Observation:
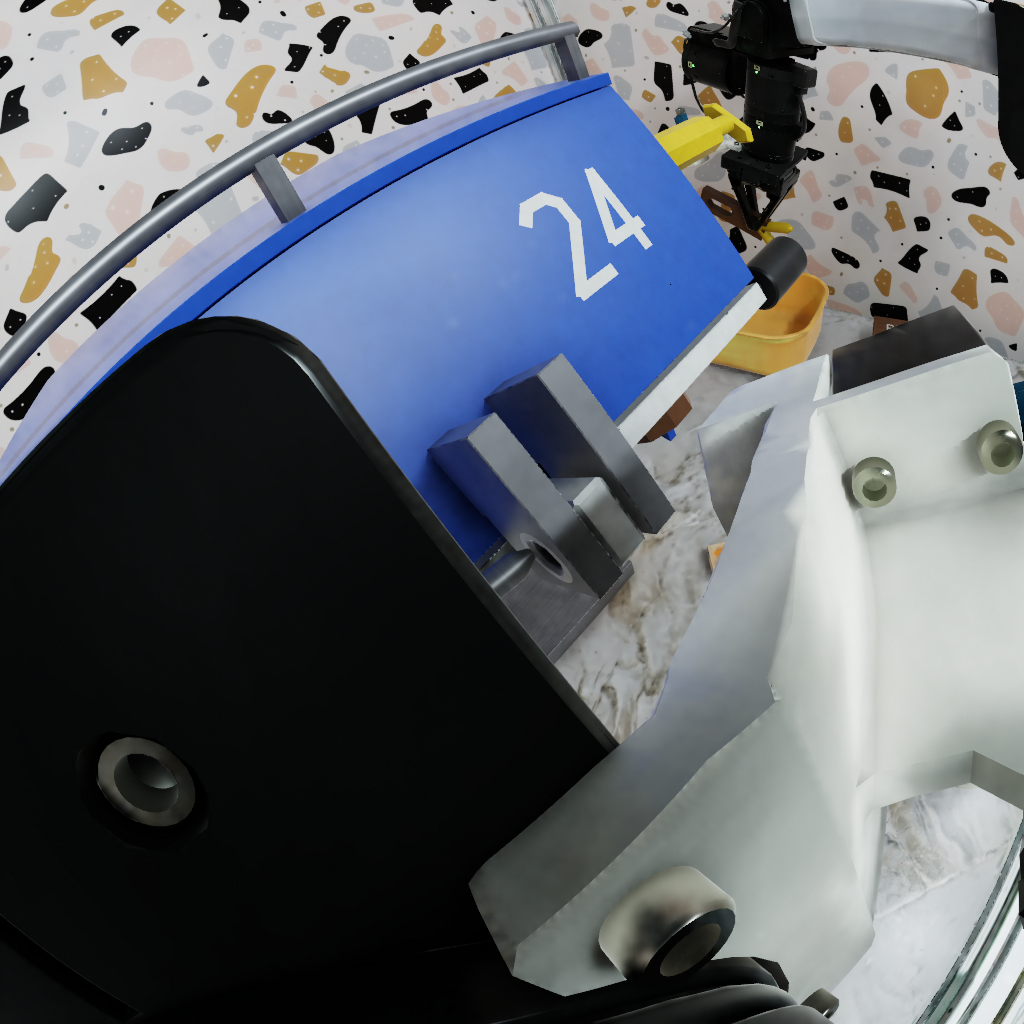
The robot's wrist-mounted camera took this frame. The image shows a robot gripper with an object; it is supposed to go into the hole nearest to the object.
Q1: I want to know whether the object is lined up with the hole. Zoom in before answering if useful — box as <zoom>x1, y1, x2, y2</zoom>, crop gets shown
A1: <zoom>490, 490, 600, 600</zoom>
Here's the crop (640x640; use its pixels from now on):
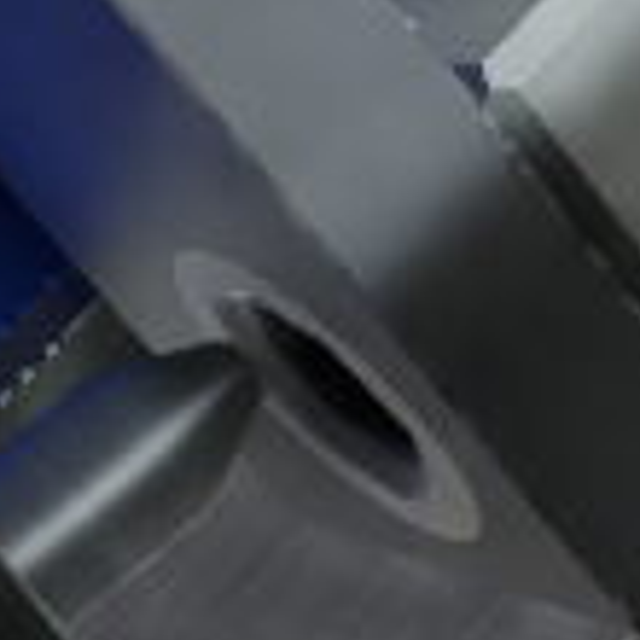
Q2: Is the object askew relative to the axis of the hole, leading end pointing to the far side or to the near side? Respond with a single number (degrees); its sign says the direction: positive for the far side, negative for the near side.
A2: -5
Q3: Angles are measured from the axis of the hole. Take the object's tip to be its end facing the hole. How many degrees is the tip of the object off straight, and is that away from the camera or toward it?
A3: 5°, toward the camera
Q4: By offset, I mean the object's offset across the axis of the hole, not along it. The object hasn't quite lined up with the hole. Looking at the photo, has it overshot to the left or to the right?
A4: It has overshot to the left.
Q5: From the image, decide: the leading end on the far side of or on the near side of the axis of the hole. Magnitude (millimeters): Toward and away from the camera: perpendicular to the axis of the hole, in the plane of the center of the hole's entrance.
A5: 2.1 mm to the near side
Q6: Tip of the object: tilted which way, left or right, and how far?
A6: 7° to the right
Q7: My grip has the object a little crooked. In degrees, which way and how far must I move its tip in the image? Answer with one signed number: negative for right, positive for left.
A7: 7°
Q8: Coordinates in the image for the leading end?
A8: (247, 363)
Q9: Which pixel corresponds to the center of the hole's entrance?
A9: (324, 396)
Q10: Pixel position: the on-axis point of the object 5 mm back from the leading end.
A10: (146, 446)
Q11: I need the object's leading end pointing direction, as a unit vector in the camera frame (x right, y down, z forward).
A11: [0.77, -0.62, 0.17]
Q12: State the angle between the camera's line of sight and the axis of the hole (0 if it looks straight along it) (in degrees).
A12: 76
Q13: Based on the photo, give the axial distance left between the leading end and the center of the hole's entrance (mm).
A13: 1.7
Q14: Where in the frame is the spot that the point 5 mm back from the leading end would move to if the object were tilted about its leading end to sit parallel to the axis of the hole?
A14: (158, 456)
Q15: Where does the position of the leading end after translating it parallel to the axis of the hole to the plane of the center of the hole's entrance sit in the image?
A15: (276, 332)
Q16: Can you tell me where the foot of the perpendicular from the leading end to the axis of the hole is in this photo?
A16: (296, 427)
